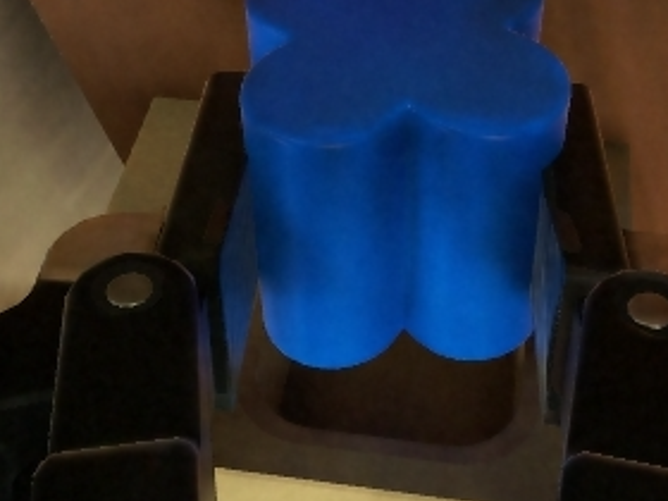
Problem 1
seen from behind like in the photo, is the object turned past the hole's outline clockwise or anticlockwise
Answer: anticlockwise
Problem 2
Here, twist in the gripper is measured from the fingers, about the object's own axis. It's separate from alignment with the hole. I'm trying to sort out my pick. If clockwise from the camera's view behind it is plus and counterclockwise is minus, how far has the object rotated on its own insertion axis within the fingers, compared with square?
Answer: -7°
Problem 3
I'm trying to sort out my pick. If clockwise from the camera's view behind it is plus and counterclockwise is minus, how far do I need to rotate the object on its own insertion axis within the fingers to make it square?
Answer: 7°
